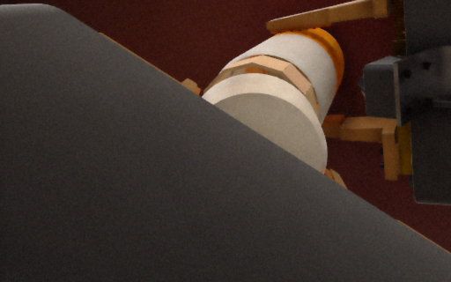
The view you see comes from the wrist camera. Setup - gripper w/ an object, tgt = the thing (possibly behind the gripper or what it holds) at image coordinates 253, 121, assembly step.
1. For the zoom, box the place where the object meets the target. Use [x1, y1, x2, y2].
[130, 30, 360, 260]
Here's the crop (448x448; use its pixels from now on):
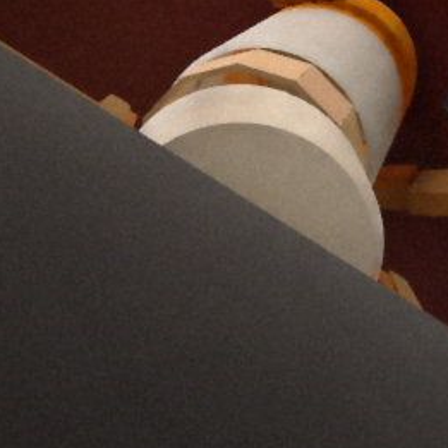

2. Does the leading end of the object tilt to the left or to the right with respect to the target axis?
Left

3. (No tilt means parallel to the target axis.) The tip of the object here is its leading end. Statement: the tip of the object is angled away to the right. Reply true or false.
false

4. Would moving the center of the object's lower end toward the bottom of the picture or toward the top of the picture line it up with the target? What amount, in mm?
Up, 3.6 mm

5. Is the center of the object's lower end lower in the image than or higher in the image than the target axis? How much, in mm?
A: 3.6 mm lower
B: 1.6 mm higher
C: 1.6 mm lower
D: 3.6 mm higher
A

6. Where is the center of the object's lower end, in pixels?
(238, 212)

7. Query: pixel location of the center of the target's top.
(239, 177)

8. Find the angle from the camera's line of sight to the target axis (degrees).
23 deg

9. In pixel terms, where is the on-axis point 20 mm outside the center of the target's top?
(211, 207)

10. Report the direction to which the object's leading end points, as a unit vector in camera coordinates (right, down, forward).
[0.06, -0.33, 0.94]

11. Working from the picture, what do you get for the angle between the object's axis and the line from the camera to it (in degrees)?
19 deg

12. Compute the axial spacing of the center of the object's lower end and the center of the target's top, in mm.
10.8 mm

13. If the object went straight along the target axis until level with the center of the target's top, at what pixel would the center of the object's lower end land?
(252, 195)
